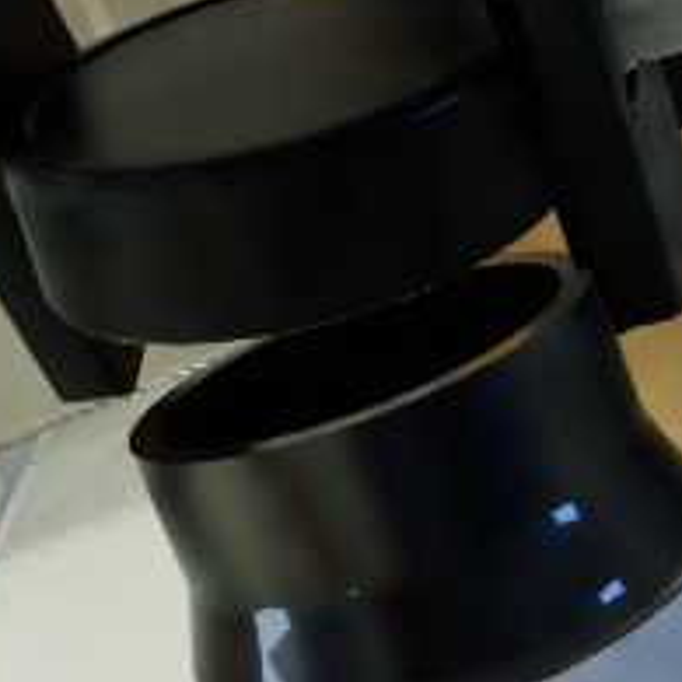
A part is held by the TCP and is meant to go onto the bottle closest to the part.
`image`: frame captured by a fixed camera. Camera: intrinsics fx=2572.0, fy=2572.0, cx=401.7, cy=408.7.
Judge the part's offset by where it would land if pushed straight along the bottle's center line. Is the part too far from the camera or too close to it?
Too far from the camera, by 5.1 mm.

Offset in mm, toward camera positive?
-5.1 mm

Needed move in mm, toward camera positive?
5.1 mm

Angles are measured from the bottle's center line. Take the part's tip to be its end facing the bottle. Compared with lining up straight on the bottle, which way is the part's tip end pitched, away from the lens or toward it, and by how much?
Away from the lens, 11°

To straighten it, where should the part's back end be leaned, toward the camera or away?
It should be leaned away from the camera.

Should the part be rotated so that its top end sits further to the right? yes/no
no

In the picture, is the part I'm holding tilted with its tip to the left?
Yes
